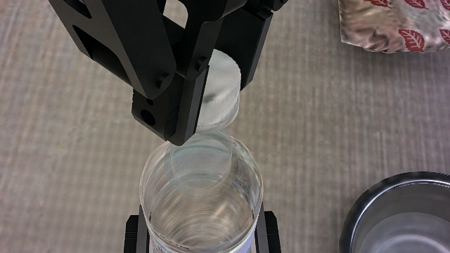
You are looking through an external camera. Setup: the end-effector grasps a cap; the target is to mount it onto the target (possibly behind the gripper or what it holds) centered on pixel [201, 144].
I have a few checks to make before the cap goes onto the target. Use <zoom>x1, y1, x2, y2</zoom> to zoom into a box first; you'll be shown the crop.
<zoom>100, 50, 290, 240</zoom>
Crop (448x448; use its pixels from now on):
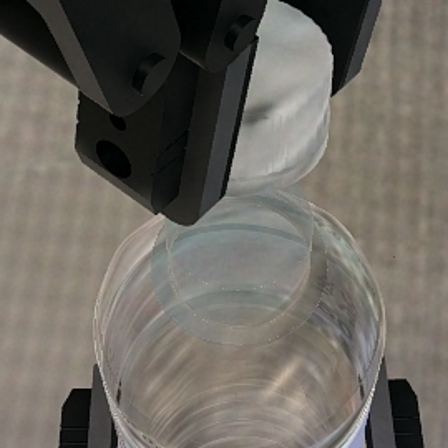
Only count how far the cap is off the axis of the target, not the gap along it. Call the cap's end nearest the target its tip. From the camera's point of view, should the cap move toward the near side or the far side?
Toward the near side.
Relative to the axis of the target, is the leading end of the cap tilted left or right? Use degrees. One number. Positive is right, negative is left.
-1.2
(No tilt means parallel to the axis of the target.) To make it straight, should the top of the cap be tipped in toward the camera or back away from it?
It should be tipped 15.2 degrees in toward the camera.
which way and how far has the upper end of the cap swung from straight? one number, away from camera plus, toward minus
+15.2°
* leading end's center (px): [232, 127]
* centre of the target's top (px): [239, 223]
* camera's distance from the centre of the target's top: 22.6 cm
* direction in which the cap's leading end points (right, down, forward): [-0.05, 0.69, 0.72]
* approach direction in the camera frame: [-0.04, 0.48, 0.88]
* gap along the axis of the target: 0.0172 m
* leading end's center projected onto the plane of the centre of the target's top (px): [232, 179]
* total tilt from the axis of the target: 15.3°
